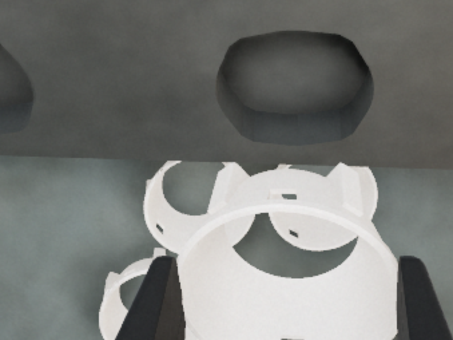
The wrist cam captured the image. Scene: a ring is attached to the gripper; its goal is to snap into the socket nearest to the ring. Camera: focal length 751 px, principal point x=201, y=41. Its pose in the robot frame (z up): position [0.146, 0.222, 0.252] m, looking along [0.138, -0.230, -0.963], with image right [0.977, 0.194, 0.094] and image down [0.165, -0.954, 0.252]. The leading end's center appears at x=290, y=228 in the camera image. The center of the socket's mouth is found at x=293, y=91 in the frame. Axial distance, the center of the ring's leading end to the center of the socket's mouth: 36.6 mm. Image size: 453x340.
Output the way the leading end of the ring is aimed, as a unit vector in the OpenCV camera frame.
[0.14, -0.45, 0.88]
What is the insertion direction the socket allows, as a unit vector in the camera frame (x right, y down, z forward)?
[0.10, -0.64, 0.76]
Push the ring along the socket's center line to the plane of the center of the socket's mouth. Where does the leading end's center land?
x=291, y=92
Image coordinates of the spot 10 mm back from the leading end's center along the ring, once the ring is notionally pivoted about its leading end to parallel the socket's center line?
x=290, y=274
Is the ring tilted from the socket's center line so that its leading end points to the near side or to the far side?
far side
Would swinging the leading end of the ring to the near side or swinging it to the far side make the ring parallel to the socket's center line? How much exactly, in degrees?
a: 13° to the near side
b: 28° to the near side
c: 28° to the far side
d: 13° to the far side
a
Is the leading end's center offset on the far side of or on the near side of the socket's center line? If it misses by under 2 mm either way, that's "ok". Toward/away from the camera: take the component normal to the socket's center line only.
ok
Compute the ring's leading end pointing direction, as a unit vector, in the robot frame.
[0.19, 0.26, -0.95]
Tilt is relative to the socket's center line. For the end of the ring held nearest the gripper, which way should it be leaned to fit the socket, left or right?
right
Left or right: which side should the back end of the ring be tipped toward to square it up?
Right
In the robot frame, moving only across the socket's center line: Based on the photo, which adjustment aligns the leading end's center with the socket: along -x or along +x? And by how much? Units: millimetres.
0.3 mm +x
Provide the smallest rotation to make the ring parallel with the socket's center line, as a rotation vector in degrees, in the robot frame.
[12, 4, 3]
